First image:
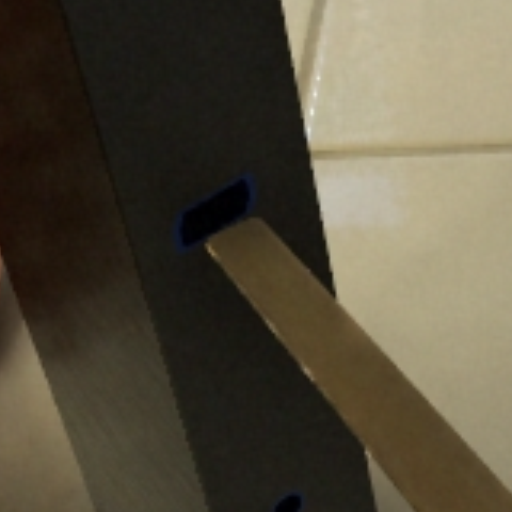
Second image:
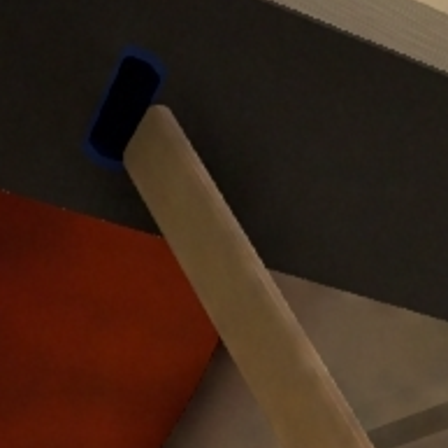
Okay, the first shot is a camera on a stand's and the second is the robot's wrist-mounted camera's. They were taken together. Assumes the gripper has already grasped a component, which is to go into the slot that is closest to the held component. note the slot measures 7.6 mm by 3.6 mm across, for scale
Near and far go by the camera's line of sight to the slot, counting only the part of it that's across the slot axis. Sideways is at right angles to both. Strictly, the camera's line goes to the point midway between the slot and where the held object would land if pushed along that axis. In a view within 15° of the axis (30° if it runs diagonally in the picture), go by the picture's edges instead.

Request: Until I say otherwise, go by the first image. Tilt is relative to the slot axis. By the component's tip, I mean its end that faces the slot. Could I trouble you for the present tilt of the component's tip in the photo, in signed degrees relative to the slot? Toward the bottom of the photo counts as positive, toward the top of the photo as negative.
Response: -10°
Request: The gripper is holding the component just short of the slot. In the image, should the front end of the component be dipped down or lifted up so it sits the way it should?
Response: down
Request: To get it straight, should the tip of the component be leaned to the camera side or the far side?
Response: Lean it 8° to the camera side.
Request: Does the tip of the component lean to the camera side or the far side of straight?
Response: It leans to the far side, by 8°.
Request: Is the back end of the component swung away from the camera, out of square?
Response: No
